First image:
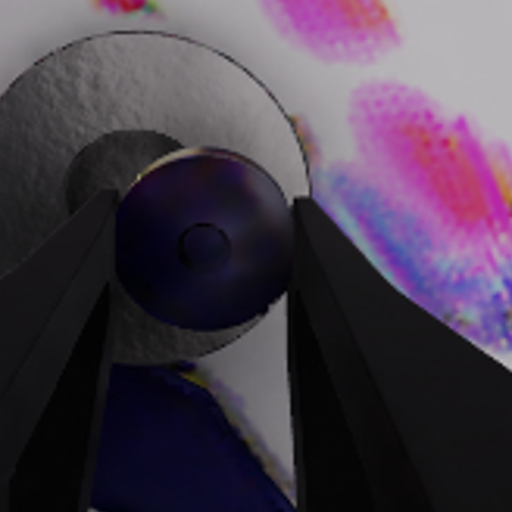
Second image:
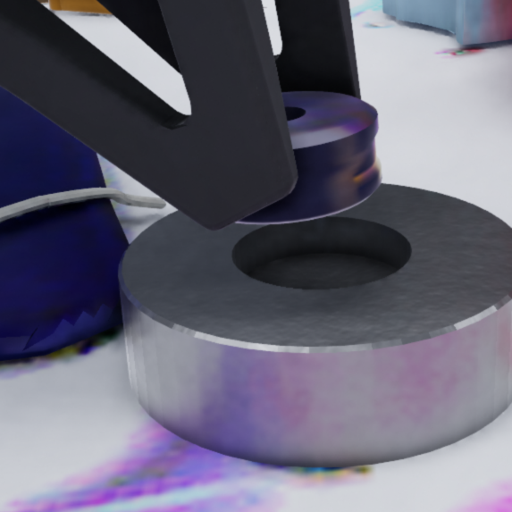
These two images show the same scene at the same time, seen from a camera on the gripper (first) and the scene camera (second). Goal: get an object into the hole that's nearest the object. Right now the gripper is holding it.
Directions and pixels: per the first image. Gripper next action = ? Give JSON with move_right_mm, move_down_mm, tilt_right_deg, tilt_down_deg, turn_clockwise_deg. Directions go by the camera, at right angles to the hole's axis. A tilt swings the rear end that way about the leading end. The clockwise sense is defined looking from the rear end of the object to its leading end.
{"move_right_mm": -12.9, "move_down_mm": -1.1, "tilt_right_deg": 0, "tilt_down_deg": -3, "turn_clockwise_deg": 0}
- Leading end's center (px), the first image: [205, 228]
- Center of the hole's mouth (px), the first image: [135, 205]
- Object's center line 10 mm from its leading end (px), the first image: [203, 246]
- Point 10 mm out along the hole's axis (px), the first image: [128, 215]
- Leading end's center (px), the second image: [285, 191]
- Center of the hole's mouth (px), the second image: [321, 250]
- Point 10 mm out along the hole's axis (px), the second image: [319, 191]
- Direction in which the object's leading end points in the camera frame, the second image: [0.11, 0.92, 0.36]
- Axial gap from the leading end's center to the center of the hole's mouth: 14.7 mm
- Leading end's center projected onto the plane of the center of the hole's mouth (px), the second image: [289, 284]
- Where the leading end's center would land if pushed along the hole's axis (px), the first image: [206, 212]
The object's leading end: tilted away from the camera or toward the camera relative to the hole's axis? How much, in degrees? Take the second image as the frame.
Toward, 1.4°
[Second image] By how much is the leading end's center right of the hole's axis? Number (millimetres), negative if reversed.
-5.0
